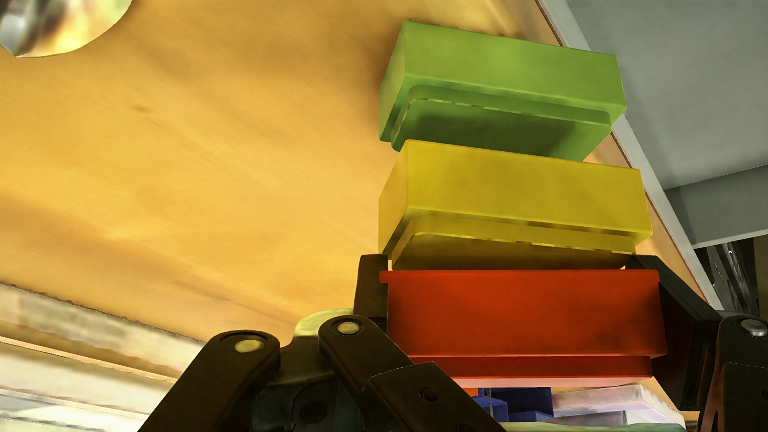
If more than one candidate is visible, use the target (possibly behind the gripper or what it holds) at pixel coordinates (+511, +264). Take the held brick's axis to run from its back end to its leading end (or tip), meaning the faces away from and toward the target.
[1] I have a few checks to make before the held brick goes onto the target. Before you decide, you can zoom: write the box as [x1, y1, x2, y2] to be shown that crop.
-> [270, 2, 700, 432]
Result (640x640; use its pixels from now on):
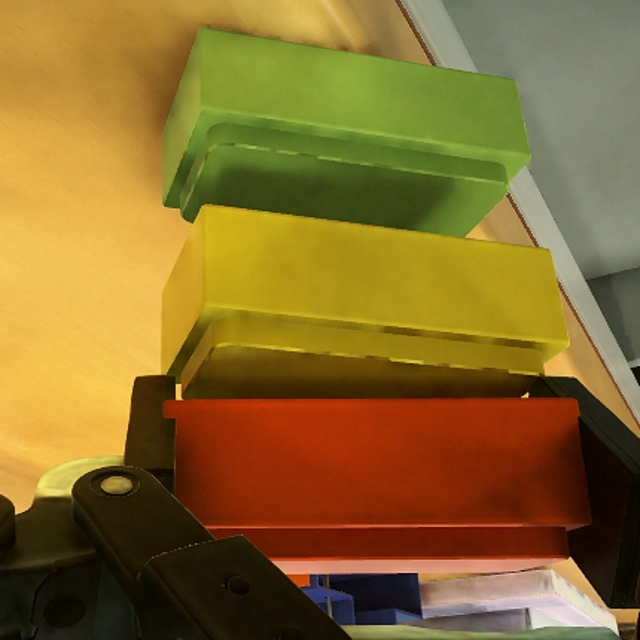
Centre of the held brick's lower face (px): (351, 421)
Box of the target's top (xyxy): [175, 341, 556, 430]
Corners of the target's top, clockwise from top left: (215, 341), (556, 376), (474, 430), (175, 404)
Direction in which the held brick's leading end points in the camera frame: [-0.01, -0.94, 0.33]
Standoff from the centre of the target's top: 6.2 mm
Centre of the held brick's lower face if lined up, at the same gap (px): (362, 424)
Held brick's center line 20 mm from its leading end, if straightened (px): (361, 539)
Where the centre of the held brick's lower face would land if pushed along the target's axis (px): (348, 387)

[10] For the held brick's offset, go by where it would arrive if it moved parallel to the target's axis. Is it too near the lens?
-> Yes

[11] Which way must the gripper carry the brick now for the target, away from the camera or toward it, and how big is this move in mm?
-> Away from the camera, 1.8 mm.

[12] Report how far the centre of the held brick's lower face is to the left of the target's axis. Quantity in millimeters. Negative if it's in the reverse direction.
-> 1.7

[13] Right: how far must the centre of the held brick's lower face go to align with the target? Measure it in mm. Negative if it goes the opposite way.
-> 1.7

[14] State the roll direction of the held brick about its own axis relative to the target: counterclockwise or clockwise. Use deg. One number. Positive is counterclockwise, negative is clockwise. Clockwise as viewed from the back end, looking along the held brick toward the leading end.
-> 12

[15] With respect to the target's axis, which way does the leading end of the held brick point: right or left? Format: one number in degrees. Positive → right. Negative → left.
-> 1

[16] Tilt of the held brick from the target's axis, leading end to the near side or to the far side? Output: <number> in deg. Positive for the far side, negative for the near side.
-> -7

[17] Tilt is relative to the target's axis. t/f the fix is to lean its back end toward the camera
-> true
